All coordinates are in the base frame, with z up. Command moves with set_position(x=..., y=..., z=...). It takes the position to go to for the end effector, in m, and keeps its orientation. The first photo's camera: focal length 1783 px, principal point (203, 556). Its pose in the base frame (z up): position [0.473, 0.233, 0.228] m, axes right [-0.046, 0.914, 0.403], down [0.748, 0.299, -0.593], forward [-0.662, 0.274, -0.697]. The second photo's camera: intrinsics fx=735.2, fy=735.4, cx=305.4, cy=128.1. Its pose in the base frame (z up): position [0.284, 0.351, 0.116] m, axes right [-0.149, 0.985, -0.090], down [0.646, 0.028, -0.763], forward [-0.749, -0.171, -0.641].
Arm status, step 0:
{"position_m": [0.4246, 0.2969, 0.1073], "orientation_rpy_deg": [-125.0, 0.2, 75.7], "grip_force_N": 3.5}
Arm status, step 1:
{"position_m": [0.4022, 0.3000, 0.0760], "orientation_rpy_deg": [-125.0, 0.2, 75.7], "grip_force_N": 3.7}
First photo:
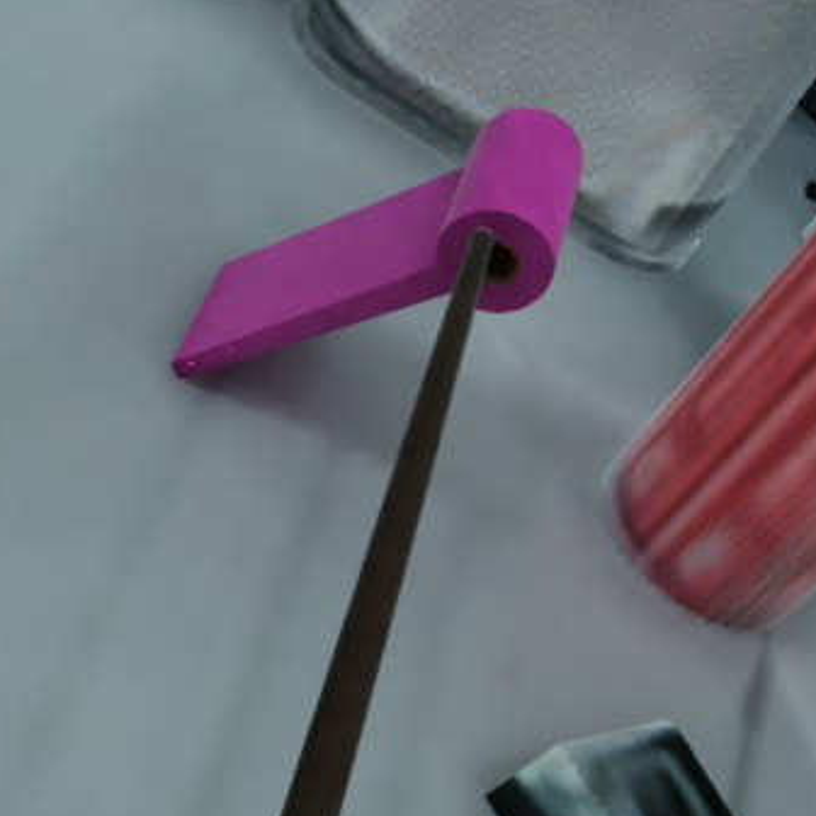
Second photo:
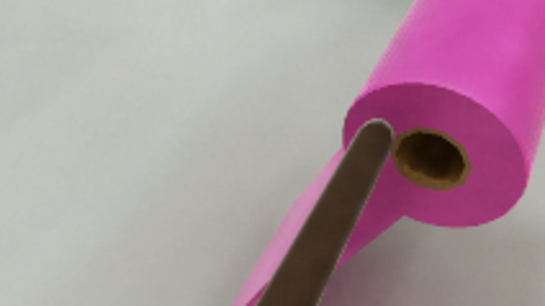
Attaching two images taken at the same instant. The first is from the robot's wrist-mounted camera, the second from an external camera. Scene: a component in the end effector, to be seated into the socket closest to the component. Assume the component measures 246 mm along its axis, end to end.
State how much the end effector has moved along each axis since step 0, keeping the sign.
[-0.0224, 0.0031, -0.0313]
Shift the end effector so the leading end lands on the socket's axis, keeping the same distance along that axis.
set_position(x=0.4035, y=0.3047, z=0.0708)
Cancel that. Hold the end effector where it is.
set_position(x=0.4022, y=0.3000, z=0.0760)
